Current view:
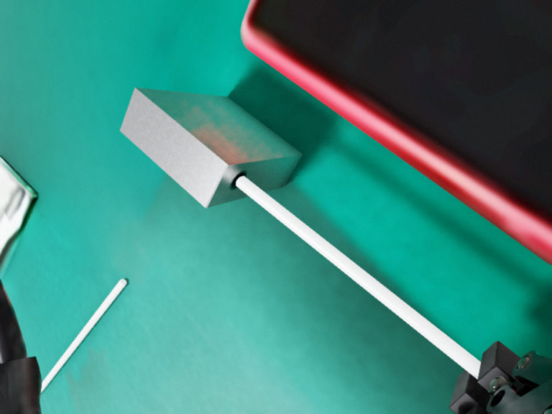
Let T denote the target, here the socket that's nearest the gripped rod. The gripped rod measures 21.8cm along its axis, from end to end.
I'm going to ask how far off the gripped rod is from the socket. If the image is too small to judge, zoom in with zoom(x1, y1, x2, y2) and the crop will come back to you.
zoom(200, 140, 300, 240)
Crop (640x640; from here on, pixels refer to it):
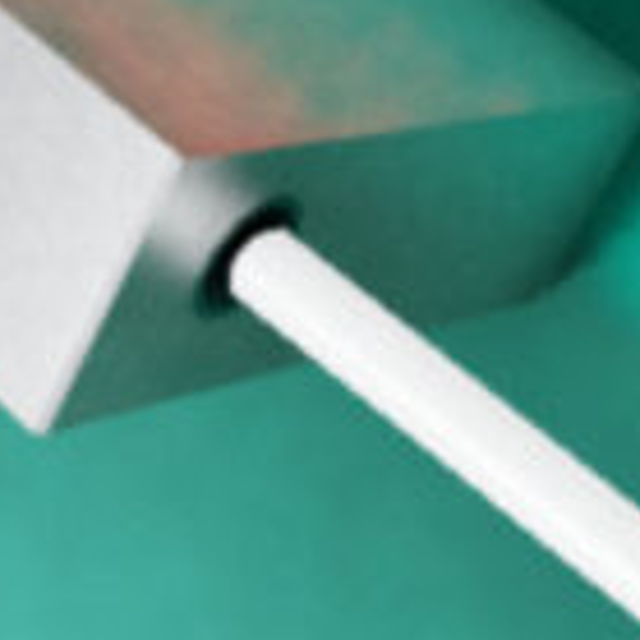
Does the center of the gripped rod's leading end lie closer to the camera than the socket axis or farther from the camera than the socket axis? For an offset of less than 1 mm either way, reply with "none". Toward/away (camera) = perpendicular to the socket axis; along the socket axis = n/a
closer
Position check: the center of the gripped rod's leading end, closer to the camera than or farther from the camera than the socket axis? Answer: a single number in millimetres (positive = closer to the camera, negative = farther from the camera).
2.5
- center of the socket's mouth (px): [247, 258]
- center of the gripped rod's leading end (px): [251, 256]
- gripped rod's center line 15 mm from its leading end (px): [446, 411]
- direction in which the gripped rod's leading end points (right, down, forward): [-0.75, -0.59, 0.29]
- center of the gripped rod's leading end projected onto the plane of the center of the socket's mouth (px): [236, 243]
